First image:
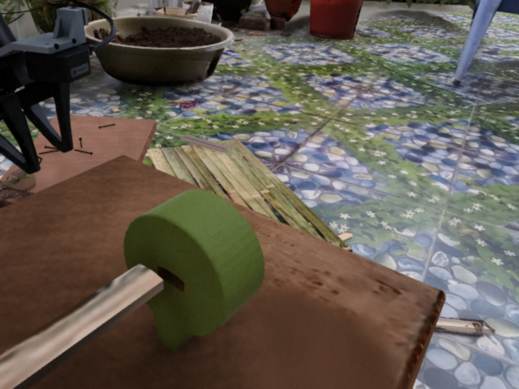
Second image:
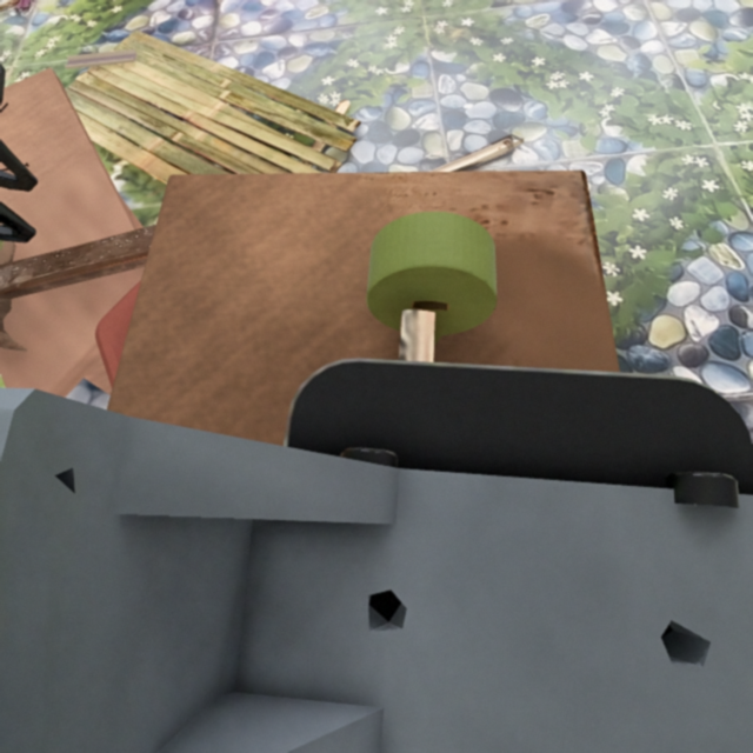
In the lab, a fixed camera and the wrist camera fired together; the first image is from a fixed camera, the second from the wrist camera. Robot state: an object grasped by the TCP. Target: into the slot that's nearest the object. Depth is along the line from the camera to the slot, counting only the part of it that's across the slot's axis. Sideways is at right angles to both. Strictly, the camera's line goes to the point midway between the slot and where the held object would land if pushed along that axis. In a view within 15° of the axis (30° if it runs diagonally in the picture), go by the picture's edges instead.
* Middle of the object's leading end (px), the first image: [150, 274]
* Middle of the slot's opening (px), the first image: [170, 277]
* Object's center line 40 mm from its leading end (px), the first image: [52, 343]
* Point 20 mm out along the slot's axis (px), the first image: [129, 308]
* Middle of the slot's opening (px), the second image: [430, 305]
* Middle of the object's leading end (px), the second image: [418, 313]
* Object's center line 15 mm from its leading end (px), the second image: [416, 348]
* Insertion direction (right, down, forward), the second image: [0.07, -0.91, 0.41]
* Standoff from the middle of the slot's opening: 5.4 mm
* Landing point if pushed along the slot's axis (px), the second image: [419, 301]
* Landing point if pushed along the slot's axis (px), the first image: [161, 267]
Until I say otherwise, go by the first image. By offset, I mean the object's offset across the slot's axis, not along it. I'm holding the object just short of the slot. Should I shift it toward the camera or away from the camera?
I should shift it toward the camera.
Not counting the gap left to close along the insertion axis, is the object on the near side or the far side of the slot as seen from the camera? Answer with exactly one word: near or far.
far
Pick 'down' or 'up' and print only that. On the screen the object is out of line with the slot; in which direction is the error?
up
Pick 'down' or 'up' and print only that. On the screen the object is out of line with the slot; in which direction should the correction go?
down
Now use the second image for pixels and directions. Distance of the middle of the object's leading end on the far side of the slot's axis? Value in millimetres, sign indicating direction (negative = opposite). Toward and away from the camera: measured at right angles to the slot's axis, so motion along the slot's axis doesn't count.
-2.5
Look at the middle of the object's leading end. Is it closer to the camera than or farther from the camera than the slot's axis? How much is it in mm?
Closer, 2.5 mm
